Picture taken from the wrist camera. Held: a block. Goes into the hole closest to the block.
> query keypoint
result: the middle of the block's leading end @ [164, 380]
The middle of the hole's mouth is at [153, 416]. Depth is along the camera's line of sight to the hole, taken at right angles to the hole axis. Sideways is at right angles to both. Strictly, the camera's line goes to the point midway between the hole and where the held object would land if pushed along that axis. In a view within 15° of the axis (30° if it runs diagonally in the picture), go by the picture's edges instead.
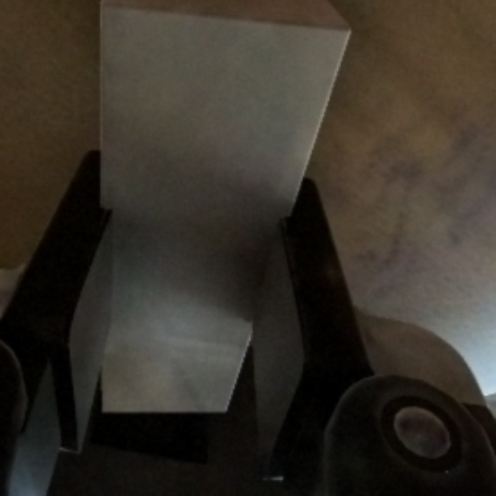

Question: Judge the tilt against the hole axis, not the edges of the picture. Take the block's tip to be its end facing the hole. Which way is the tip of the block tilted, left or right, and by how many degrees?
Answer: Right, 12.0 degrees

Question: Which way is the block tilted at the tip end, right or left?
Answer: Right

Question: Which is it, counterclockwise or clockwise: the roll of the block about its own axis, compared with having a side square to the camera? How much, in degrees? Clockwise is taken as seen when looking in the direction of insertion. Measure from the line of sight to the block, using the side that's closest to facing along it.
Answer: 9.1° counterclockwise

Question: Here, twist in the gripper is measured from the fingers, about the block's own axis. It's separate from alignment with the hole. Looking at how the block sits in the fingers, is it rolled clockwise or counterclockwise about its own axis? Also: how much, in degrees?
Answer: 7.6° counterclockwise

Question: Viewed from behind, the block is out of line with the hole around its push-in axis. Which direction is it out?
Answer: Counterclockwise

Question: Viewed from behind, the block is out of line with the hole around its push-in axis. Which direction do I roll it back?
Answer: Clockwise

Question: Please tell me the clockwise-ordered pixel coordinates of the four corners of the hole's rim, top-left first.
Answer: [104, 371], [209, 394], [207, 465], [89, 443]

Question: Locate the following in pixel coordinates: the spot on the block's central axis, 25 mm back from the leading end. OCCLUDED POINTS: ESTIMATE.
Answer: [175, 300]

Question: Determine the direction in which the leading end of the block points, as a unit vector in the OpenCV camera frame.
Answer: [-0.11, 0.74, 0.66]

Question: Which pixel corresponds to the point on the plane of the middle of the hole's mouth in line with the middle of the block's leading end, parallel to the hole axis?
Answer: [143, 414]
